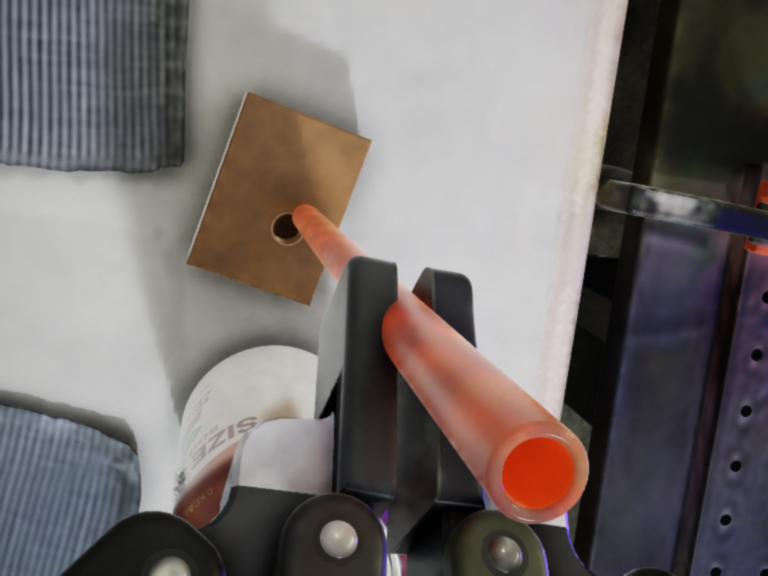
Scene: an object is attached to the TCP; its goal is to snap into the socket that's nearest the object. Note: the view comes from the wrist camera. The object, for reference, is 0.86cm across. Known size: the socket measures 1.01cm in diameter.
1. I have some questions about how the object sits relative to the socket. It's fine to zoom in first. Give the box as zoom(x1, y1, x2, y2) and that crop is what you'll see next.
zoom(220, 130, 340, 250)
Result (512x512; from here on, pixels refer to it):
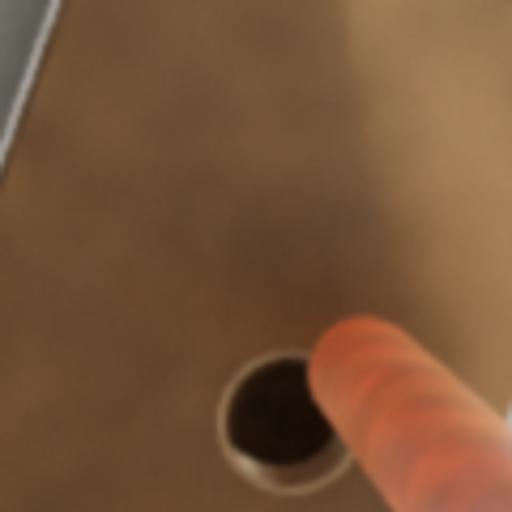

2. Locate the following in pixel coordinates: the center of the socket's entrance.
(290, 422)

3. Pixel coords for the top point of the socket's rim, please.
(289, 358)

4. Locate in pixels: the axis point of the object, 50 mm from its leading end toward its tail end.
(429, 444)

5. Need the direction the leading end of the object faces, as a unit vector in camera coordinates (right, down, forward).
[-0.17, -0.17, 0.97]

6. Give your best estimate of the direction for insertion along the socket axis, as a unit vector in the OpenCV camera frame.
[-0.18, -0.19, 0.97]

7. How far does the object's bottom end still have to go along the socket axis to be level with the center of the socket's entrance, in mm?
Can't tell exactly from nearly end-on: about 1 to 32 mm. A look from the side would settle it.

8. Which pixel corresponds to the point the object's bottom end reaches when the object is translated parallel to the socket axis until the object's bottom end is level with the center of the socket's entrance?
(354, 359)

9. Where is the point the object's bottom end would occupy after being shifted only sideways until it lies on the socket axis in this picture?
(299, 437)

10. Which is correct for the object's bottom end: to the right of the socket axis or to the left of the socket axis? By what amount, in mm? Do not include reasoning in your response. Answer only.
Right, 5.0 mm

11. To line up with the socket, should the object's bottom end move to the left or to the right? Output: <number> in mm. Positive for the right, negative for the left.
-5.0

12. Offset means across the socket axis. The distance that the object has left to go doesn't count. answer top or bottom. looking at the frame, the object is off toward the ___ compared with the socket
top

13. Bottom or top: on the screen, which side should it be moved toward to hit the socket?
bottom

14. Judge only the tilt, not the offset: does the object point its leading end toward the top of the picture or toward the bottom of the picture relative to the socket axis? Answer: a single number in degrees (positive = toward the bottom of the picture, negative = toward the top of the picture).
1.4
